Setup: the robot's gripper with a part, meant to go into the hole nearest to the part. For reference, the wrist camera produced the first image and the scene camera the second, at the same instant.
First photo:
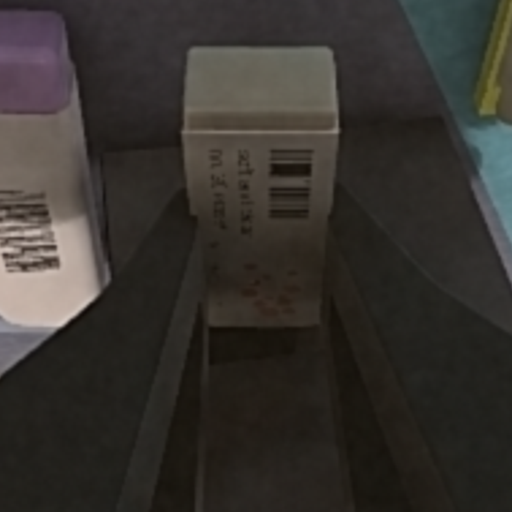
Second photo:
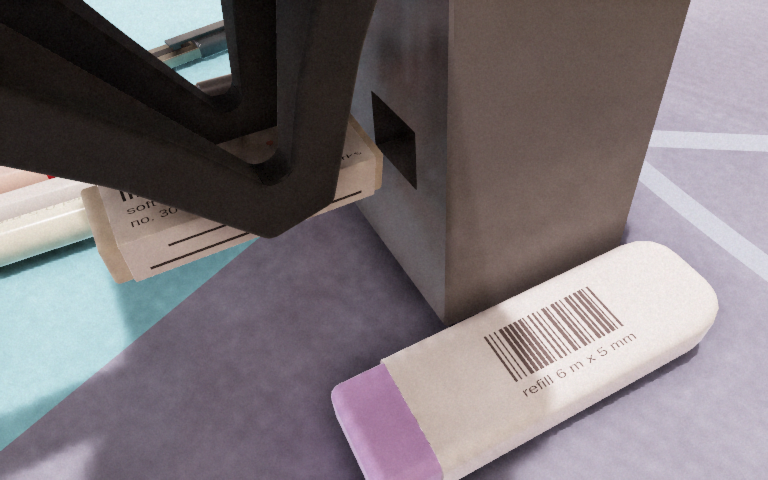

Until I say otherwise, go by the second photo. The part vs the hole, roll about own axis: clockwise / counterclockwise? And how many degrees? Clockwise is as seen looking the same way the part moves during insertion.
Clockwise, 11 deg
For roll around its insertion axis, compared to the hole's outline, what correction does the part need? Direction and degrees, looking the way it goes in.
Counterclockwise 11°
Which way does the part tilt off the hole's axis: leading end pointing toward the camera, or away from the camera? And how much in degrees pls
Away, 3 deg
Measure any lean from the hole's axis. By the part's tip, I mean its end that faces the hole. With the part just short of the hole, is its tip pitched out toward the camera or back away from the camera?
Back away from the camera
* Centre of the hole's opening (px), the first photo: (257, 320)
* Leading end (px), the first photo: (261, 300)
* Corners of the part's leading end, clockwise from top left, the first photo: (209, 272), (314, 273), (315, 328), (207, 328)
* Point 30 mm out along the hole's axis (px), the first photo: (269, 213)
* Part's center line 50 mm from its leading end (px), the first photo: (260, 83)
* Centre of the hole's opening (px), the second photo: (393, 139)
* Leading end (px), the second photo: (365, 147)
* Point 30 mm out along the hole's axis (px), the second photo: (249, 184)
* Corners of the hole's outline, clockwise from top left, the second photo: (370, 89), (415, 132), (416, 191), (375, 145)
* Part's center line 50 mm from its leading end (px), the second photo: (103, 235)
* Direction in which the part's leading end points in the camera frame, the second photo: [0.87, -0.35, 0.34]
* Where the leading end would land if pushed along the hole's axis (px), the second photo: (392, 138)
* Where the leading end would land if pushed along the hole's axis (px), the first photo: (259, 319)
